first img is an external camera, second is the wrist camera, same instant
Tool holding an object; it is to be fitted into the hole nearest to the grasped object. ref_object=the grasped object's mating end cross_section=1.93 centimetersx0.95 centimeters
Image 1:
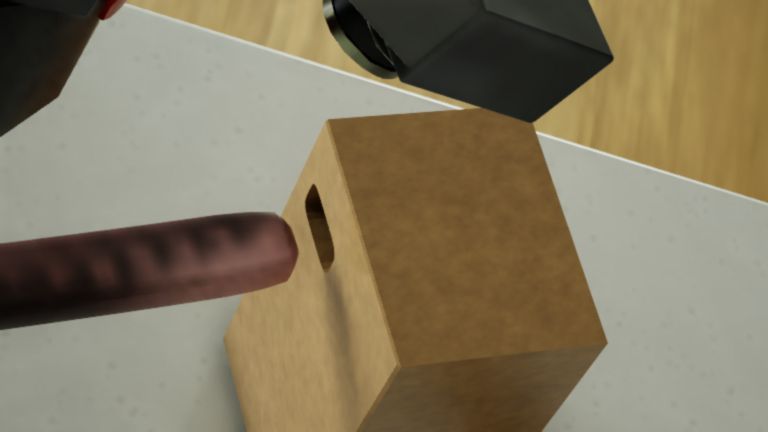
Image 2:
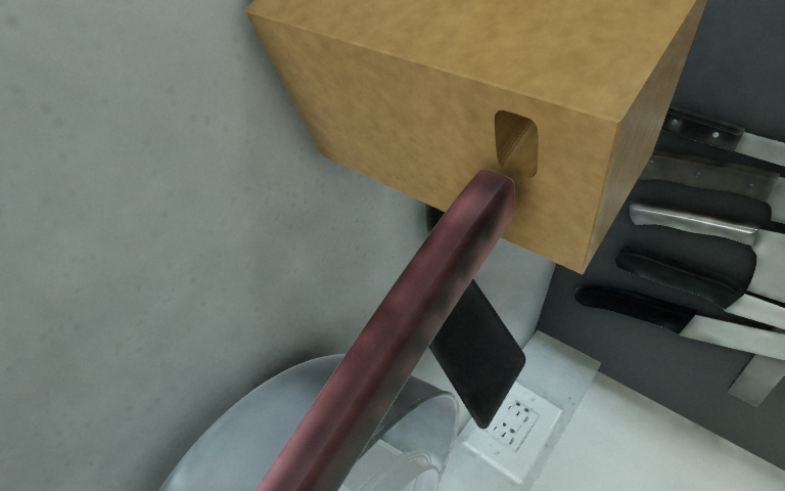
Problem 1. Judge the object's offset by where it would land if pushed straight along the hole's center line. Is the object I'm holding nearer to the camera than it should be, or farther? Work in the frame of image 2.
It's farther than it should be.
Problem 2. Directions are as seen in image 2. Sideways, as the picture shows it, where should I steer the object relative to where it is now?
Further left
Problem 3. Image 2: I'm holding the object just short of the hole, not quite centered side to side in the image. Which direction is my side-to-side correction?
Leftward.
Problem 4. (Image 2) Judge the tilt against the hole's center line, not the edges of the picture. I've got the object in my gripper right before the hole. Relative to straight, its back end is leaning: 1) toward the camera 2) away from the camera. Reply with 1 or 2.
2
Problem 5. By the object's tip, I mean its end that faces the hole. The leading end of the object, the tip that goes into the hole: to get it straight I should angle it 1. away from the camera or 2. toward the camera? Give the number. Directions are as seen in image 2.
1
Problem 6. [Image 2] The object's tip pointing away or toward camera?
toward
